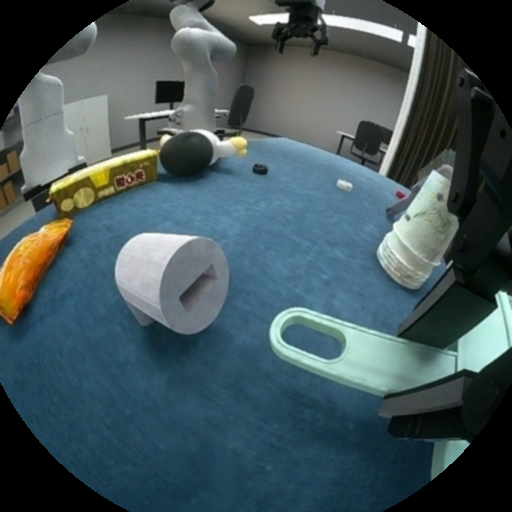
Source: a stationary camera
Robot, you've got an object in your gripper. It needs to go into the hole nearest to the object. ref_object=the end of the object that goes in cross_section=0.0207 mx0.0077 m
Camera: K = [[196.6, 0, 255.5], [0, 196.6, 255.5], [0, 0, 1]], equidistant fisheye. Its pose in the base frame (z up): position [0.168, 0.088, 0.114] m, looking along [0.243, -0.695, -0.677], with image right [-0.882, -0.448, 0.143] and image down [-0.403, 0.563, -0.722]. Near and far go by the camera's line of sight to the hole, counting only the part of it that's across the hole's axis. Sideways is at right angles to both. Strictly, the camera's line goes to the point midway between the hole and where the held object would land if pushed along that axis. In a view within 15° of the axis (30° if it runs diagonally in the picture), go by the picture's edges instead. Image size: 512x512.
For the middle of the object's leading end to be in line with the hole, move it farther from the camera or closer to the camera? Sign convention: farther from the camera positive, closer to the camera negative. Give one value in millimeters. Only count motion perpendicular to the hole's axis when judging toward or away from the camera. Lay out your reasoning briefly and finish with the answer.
Leading end at (273, 324), hole at (200, 287)
Gap along the axis ≈ 30.3 mm
Pushed straight in, it lands at (211, 305)
Its miss has a component of 16.5 px farther from the camera
Scale that way ≈ 1.47 px/mm
Offset = 16.5 / 1.47 = 11.2 mm
Answer: -11.2
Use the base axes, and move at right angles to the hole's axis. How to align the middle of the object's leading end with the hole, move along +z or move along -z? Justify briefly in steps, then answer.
Move down in the image ≈ -5.8 mm, along [-0.20, 0.83, -0.52]
Move farther from the camera ≈ -11.2 mm, along [-0.29, -0.56, -0.78]
z: -5.8 × -0.52 + -11.2 × -0.78 = 11.8 mm
Answer: +z
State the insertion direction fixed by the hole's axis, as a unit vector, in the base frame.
[0.94, 0.00, -0.35]
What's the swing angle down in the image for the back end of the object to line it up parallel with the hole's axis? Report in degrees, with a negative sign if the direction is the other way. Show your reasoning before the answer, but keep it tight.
Leading end at (273, 324)
50 mm back along its center line: (395, 368)
If it were straight, that would be at (404, 350)
The difference has a component of 20.2 px down in the image
At about 2.82 px/mm, that's 20.2 / 2.82 = 7.2 mm
Its back end leans asin(7.2 / 50) = 8° that way, so its leading end points up in the image
Answer: -8
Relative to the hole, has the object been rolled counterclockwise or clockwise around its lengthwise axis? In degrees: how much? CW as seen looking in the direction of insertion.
6° counterclockwise
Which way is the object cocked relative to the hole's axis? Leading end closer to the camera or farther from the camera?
closer
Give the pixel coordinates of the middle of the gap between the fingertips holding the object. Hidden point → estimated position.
(420, 370)
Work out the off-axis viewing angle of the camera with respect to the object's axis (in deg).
75
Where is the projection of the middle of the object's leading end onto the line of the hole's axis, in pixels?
(267, 306)
